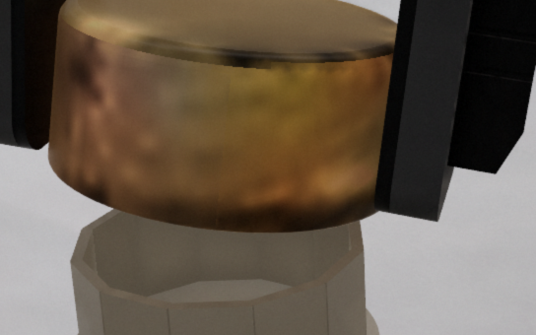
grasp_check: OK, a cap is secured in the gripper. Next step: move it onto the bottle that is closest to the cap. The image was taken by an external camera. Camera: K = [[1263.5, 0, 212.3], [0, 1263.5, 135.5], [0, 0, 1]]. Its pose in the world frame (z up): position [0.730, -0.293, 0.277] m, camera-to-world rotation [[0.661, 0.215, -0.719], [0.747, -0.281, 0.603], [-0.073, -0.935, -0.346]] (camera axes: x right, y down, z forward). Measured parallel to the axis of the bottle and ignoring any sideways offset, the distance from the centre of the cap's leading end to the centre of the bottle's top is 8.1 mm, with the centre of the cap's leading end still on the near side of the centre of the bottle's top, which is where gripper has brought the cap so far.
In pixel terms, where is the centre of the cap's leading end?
[221, 168]

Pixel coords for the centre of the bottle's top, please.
[217, 238]

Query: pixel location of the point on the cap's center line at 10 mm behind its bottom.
[230, 86]

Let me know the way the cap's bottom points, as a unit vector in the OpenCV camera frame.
[-0.09, 0.95, 0.30]

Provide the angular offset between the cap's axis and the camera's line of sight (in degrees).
71

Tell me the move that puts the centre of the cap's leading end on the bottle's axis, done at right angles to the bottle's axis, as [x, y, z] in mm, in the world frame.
[0.9, -2.2, 0.0]

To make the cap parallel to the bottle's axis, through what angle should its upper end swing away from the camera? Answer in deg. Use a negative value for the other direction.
-3

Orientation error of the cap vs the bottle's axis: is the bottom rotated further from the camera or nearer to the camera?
nearer

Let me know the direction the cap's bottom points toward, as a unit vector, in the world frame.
[-0.07, -0.16, -0.98]

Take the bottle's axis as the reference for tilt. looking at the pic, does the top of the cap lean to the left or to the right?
right

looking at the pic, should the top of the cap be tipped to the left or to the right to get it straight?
left

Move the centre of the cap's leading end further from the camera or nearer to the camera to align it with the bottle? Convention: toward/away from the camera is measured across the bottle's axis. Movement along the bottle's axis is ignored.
nearer

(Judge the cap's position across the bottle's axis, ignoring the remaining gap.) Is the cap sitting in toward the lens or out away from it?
out
